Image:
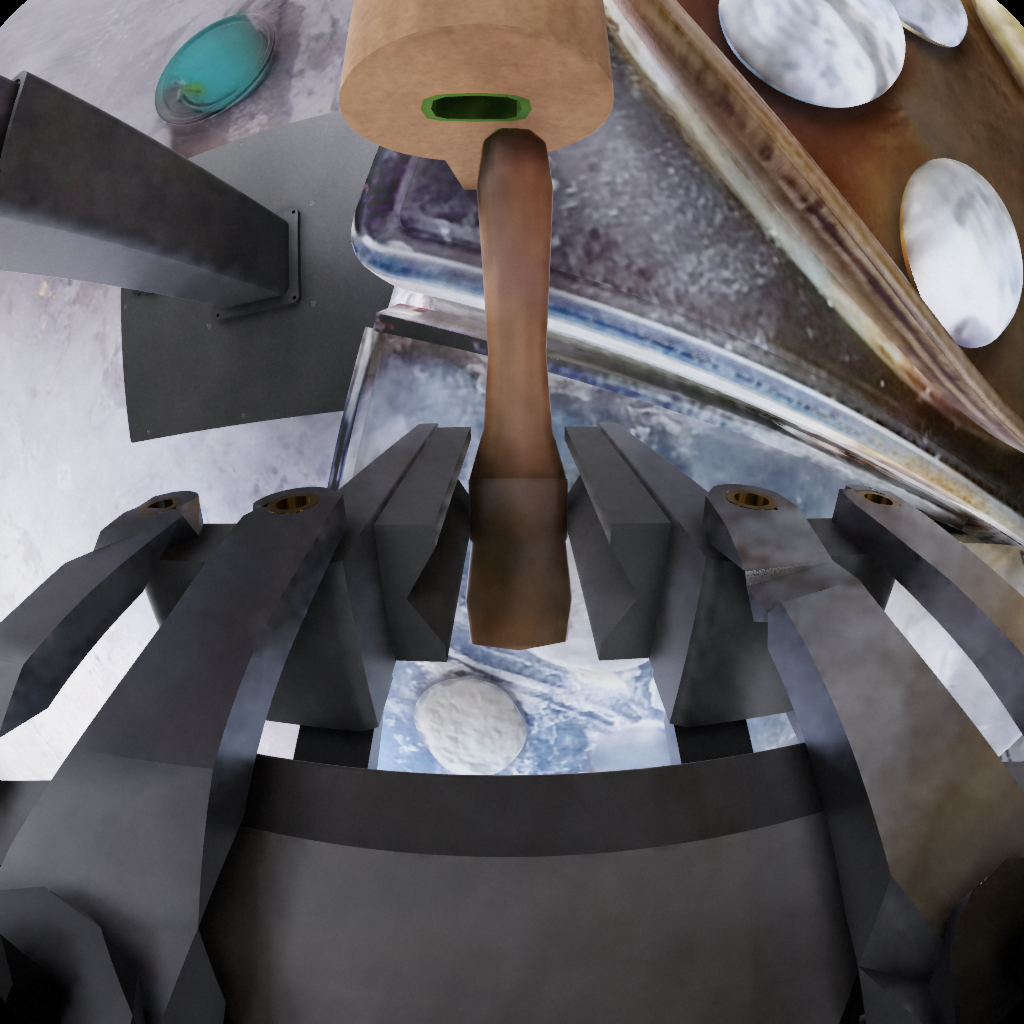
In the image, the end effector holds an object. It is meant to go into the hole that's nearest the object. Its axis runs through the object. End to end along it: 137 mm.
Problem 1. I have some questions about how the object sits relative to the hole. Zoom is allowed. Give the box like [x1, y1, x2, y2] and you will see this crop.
[300, 20, 650, 370]
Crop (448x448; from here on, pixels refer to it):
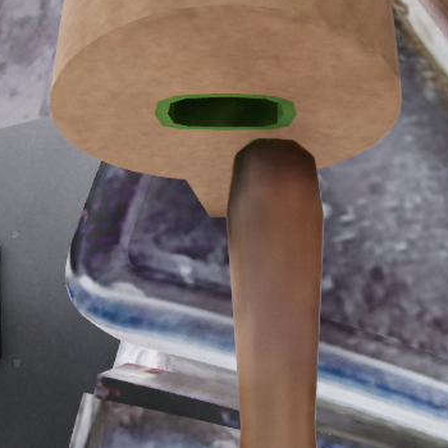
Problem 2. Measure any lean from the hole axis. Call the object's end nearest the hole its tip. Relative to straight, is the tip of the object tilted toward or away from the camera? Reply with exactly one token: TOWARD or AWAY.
AWAY
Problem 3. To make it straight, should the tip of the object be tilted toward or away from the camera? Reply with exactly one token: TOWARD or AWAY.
TOWARD
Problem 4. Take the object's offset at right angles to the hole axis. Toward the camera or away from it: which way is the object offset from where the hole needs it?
Toward
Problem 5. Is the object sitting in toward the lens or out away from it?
in
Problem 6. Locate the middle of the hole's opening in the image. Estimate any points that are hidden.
(225, 112)
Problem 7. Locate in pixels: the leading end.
(274, 142)
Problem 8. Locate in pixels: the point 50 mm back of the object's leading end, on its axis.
(277, 331)
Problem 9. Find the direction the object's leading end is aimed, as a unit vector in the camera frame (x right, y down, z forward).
[-0.01, -1.00, -0.01]
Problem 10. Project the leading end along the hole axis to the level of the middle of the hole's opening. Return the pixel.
(273, 109)
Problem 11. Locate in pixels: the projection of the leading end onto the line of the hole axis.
(225, 145)
